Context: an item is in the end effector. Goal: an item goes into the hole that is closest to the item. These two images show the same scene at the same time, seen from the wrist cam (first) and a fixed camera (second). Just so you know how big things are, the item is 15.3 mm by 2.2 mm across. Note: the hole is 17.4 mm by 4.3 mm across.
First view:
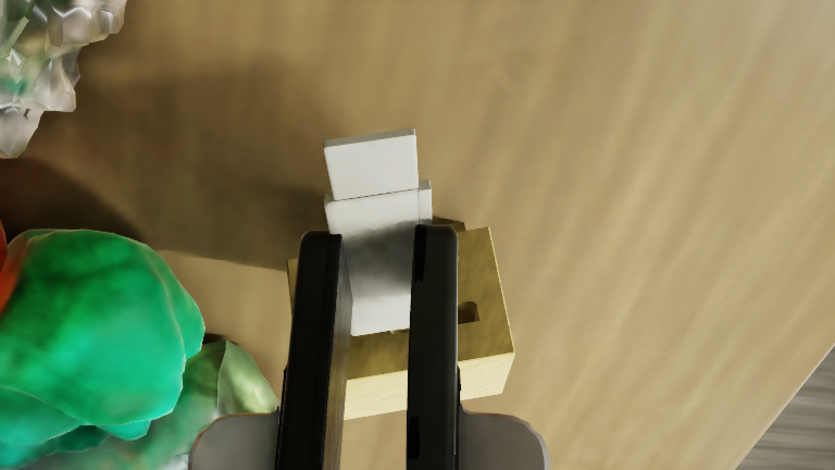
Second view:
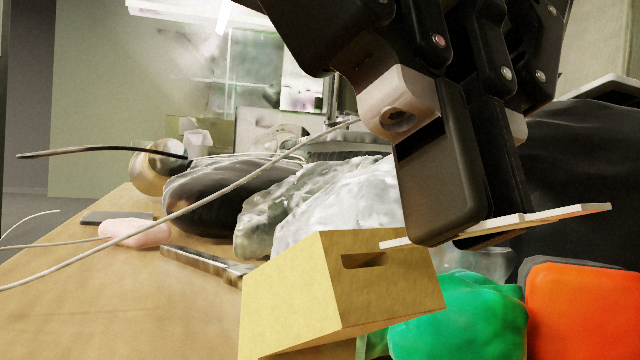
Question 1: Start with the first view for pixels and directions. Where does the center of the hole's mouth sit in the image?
(433, 317)
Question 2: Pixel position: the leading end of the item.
(391, 326)
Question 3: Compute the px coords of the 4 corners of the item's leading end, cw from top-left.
(349, 327), (430, 315), (432, 325), (351, 338)
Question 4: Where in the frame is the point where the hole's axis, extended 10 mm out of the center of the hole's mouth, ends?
(432, 303)
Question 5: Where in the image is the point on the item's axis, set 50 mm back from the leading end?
(373, 164)
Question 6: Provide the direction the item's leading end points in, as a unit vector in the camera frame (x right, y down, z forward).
[0.02, 0.53, 0.85]
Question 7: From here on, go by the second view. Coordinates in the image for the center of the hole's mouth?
(366, 259)
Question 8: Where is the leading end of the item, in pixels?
(399, 244)
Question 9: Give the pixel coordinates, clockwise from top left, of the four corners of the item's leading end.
(378, 242), (417, 239), (419, 246), (379, 250)
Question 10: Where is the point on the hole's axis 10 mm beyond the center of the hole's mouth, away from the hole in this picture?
(389, 248)
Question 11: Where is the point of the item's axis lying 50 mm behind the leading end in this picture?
(568, 211)
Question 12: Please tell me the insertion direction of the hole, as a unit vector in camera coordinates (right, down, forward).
[-0.56, 0.42, 0.72]
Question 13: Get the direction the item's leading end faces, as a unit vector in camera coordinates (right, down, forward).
[-0.55, 0.24, 0.80]
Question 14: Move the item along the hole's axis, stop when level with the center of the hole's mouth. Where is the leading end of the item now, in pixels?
(385, 251)
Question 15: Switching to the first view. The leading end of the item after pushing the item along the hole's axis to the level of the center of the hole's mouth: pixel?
(393, 334)
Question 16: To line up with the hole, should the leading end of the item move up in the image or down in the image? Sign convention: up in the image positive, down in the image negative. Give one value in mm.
3
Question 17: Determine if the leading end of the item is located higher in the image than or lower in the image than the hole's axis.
Lower
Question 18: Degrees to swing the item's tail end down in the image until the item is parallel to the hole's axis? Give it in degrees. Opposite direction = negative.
11
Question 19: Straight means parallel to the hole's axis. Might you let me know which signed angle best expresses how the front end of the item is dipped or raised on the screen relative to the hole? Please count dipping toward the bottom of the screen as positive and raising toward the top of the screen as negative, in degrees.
+11°
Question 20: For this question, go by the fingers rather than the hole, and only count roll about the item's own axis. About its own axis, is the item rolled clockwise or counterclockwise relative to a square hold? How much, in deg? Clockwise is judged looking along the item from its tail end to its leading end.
Counterclockwise, 11°
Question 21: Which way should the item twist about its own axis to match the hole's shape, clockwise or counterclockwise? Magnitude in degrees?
0°
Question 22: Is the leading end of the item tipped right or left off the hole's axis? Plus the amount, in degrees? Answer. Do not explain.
Left, 1°
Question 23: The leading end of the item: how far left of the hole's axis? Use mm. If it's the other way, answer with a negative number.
8
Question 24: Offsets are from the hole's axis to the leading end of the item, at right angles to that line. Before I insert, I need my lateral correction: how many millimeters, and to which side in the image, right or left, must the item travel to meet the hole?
8 mm, right
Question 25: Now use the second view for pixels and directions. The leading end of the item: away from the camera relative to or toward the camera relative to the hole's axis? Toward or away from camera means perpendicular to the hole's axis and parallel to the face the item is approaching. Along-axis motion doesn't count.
Away
